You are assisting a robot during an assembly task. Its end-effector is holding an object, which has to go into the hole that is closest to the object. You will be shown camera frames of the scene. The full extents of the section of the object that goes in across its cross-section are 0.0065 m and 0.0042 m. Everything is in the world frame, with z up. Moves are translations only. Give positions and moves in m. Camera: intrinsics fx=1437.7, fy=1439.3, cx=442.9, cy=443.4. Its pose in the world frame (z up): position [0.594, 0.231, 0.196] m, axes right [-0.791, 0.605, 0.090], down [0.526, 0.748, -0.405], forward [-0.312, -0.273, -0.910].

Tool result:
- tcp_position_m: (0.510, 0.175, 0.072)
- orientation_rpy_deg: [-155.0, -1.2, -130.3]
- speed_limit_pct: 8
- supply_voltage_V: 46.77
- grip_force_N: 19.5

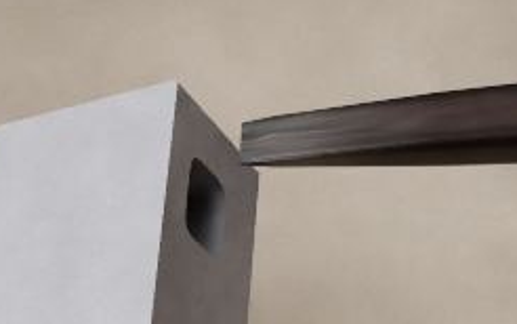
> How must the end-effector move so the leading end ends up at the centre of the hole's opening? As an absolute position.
(0.517, 0.178, 0.069)
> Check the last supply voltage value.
46.77 V
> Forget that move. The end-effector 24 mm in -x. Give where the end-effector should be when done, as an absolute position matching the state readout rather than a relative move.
(0.486, 0.175, 0.072)
